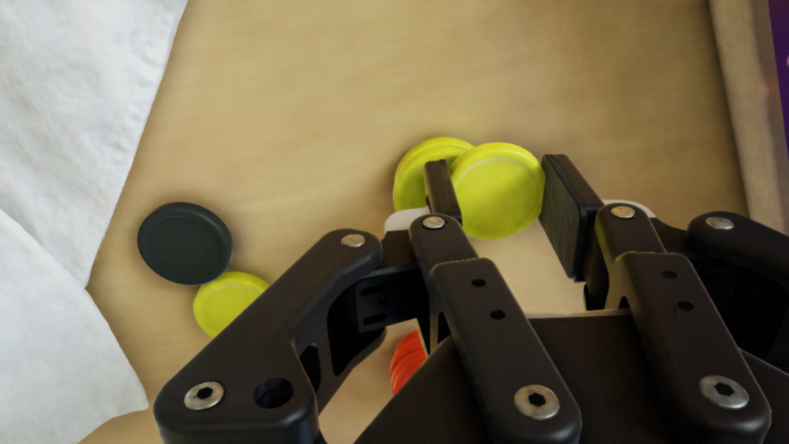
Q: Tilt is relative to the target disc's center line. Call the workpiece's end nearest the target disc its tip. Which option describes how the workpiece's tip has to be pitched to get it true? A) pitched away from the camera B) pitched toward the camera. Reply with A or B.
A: A
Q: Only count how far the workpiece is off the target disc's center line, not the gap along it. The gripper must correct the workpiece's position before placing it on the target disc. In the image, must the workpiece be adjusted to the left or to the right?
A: To the left
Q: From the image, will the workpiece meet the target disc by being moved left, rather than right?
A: Yes
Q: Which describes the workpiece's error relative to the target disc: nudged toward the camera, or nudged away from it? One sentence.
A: It's nudged toward the camera.
